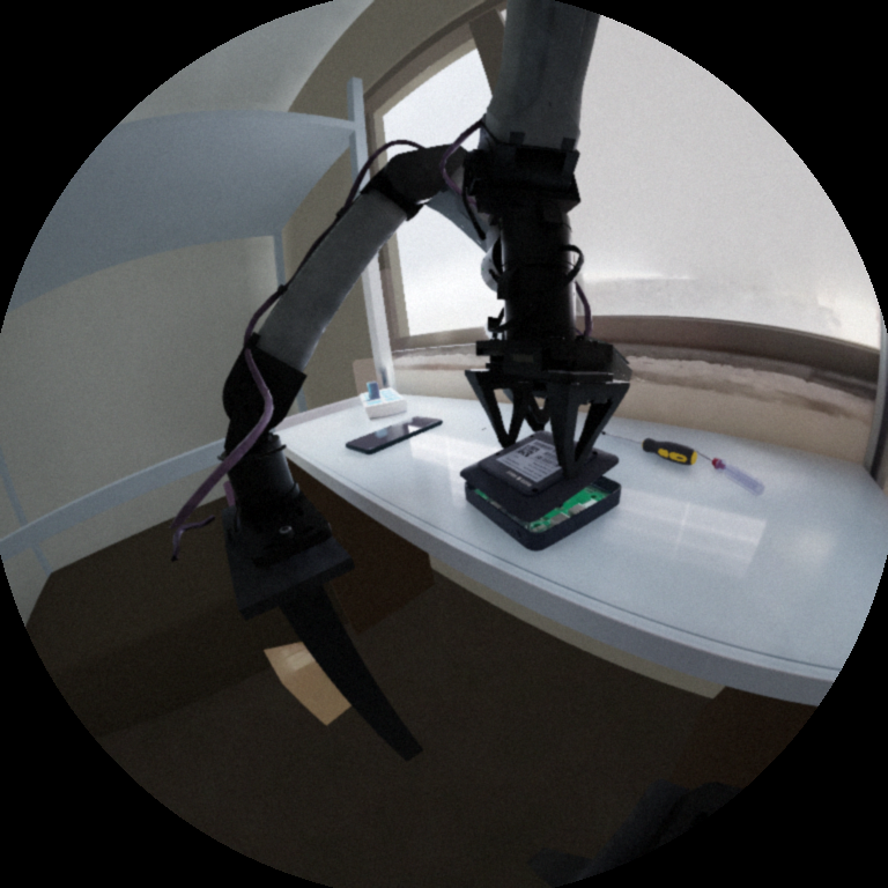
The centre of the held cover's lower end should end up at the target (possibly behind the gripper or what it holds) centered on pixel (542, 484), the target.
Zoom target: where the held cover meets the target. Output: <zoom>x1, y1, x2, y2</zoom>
<zoom>390, 350, 660, 620</zoom>
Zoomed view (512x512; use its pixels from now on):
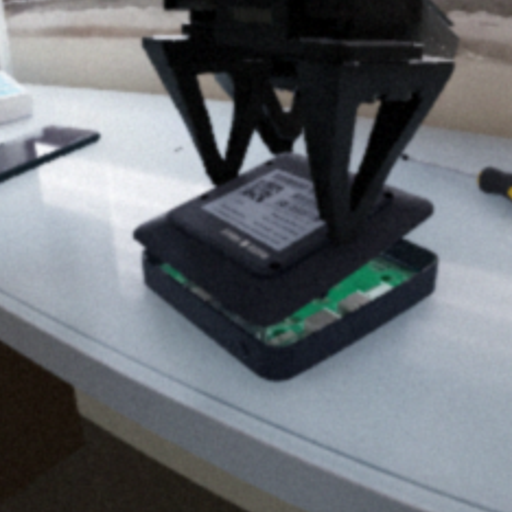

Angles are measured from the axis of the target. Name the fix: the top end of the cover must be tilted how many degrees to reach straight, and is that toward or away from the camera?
6 degrees away from the camera

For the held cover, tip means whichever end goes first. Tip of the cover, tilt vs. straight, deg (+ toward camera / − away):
-6°

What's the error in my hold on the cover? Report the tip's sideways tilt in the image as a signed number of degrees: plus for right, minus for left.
7°

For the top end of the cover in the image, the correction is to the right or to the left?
right
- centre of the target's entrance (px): (288, 255)
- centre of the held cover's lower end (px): (280, 227)
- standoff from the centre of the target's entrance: 16 mm
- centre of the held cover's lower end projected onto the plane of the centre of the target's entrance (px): (280, 258)
